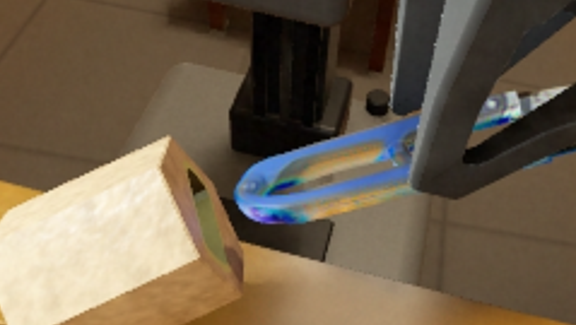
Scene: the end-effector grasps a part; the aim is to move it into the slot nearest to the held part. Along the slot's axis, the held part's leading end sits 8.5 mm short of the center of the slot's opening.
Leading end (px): (237, 201)
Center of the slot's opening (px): (206, 215)
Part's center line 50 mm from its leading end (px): (424, 151)
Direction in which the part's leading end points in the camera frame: [-0.97, 0.26, -0.01]
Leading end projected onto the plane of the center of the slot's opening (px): (206, 215)
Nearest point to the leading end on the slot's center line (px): (236, 201)
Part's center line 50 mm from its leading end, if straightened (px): (412, 119)
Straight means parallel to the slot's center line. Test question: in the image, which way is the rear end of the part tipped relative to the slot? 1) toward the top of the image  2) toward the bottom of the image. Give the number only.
2
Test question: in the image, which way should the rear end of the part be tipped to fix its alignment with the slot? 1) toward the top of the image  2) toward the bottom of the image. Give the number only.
1
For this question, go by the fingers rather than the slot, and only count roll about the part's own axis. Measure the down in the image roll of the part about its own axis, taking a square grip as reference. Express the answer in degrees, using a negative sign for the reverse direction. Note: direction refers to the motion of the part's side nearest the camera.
-1
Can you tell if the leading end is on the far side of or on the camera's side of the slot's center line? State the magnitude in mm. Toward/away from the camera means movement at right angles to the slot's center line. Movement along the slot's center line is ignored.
Hard to tell from this view: somewhere between 6 mm to the camera's side and 4 mm to the far side. I'd look again from closer, or from another side.
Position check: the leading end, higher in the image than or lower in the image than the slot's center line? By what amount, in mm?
0 mm
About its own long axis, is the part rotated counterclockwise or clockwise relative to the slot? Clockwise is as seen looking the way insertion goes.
Clockwise
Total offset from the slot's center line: 0 mm
